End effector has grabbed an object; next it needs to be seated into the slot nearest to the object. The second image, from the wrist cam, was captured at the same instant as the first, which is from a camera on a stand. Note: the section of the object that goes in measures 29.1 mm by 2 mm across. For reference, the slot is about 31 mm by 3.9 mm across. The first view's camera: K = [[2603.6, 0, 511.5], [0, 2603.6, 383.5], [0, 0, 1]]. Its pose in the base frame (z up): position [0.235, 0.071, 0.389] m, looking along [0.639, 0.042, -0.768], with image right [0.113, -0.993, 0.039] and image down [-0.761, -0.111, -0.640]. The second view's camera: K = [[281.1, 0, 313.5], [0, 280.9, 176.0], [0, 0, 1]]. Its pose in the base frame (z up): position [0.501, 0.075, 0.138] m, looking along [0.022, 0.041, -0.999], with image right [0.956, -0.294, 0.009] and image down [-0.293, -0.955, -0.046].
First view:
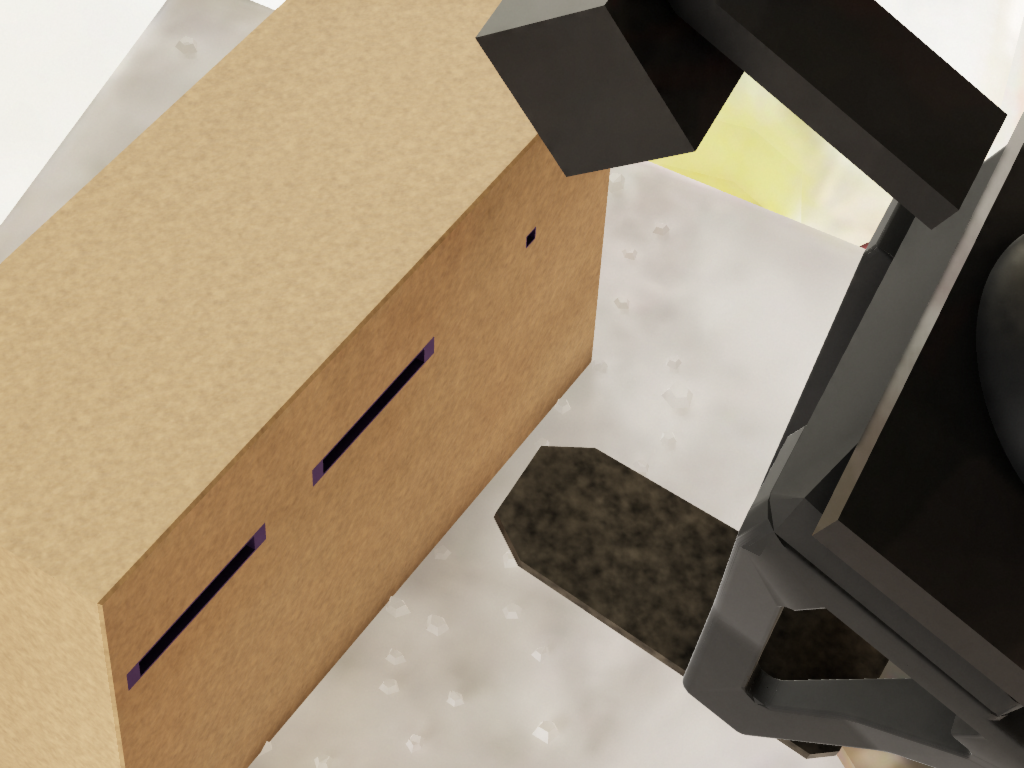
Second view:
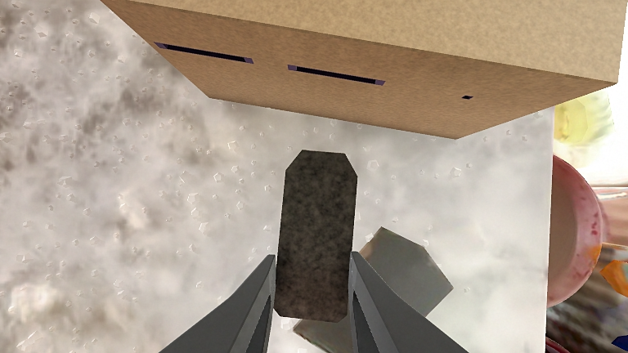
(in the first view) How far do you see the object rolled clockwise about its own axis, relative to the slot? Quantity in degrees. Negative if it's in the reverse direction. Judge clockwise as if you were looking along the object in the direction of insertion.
-2
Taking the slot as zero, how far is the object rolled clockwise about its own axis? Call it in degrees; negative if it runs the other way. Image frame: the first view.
-2
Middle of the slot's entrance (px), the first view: (374, 410)
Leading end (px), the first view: (517, 481)
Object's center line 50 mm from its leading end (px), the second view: (312, 274)
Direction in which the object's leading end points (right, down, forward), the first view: [-0.85, -0.53, 0.09]
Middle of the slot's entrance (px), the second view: (336, 75)
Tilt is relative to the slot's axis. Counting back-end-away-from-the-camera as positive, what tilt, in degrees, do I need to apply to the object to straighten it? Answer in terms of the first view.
-14 degrees
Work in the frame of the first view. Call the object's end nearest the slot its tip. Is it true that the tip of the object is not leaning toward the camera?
No
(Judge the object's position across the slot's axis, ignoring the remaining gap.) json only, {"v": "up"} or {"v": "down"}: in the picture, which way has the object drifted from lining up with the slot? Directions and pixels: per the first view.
{"v": "up"}
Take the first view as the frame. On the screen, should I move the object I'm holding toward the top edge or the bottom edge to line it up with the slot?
bottom
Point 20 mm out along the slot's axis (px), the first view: (469, 461)
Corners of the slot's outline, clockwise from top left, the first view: (424, 348), (424, 362), (323, 473), (323, 459)
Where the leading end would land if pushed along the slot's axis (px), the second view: (336, 73)
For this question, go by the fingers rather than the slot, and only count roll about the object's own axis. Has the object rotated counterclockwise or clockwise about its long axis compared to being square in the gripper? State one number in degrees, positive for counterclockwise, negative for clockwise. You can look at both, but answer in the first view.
3
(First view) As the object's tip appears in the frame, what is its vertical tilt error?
Tip tilted up
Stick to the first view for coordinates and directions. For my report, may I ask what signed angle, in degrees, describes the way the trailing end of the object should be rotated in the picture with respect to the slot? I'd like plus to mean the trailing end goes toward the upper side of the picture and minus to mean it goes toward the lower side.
+4°
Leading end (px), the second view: (323, 151)
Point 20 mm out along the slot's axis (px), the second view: (327, 126)
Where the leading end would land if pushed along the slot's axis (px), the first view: (374, 404)
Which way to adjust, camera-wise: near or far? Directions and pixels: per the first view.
Far.
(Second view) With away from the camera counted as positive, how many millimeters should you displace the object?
1.6 mm
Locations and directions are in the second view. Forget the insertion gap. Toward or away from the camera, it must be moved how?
Away from the camera
